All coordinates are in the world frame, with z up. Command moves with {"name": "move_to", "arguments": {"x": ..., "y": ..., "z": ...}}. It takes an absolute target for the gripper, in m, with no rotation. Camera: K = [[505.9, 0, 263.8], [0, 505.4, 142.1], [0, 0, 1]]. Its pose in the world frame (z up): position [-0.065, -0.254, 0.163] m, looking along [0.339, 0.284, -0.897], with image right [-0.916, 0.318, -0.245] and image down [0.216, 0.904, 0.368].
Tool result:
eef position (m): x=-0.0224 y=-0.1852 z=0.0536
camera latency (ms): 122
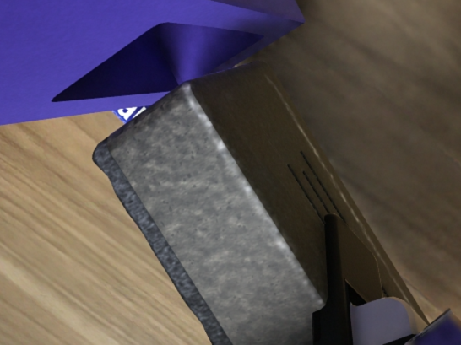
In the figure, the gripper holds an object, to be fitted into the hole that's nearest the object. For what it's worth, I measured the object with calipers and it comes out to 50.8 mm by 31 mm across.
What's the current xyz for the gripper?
x=-0.0224 y=-0.1852 z=0.0536
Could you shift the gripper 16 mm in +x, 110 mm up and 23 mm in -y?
{"name": "move_to", "arguments": {"x": -0.0064, "y": -0.2082, "z": 0.1636}}
